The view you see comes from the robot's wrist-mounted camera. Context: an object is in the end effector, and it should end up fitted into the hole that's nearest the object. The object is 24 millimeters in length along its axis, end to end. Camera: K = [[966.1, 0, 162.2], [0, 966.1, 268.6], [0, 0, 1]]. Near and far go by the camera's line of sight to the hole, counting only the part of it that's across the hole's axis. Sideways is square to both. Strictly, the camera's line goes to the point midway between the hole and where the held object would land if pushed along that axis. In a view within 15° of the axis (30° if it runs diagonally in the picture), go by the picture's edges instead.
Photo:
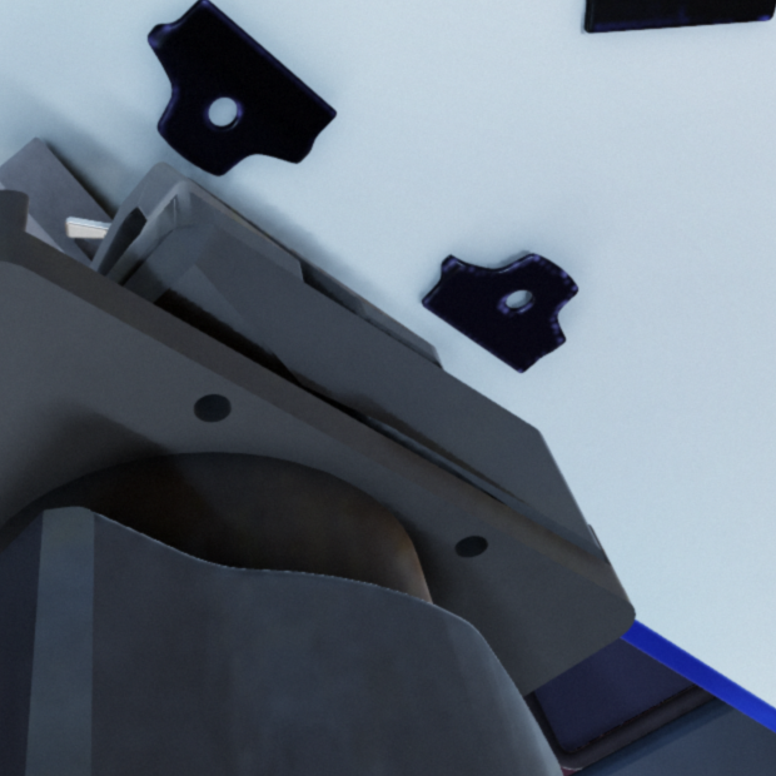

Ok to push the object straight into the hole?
Not yet. Tilt the object's back end 3 degrees toward the bottom of the picture and 5 degrees further from the camera, pivoting on its leading end. Shift the object 4.3 mm toward the bottom of the picture and 4.8 mm further from the camera. Then guide it straight in.
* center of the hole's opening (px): (117, 271)
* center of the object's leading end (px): (102, 258)
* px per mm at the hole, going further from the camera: 2.8
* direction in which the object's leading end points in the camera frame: [-0.58, 0.45, 0.68]
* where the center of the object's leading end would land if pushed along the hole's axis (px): (94, 263)
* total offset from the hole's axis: 6.5 mm
